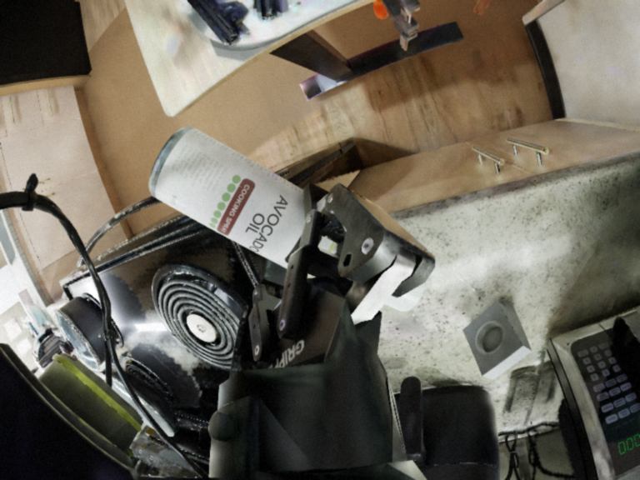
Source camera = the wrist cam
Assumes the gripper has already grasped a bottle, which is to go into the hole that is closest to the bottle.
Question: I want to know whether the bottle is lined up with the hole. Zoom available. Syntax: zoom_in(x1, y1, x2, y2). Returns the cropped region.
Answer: zoom_in(290, 130, 640, 480)
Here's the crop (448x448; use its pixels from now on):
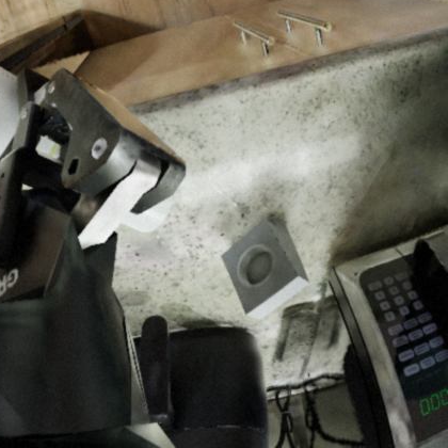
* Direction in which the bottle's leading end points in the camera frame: [0.83, 0.47, 0.30]
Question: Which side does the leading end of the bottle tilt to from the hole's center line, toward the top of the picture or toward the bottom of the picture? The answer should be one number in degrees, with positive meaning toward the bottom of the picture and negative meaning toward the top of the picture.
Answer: 0
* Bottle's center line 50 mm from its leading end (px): (95,176)
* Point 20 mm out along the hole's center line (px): (245,260)
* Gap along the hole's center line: 160.9 mm
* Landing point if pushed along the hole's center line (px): (266,271)
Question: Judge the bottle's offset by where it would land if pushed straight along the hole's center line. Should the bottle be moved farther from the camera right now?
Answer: Yes
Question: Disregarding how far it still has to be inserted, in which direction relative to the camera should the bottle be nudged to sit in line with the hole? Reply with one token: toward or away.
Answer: away
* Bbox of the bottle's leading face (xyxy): [136, 185, 172, 232]
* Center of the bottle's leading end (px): (153,209)
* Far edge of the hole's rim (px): (242,258)
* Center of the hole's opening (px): (255,265)
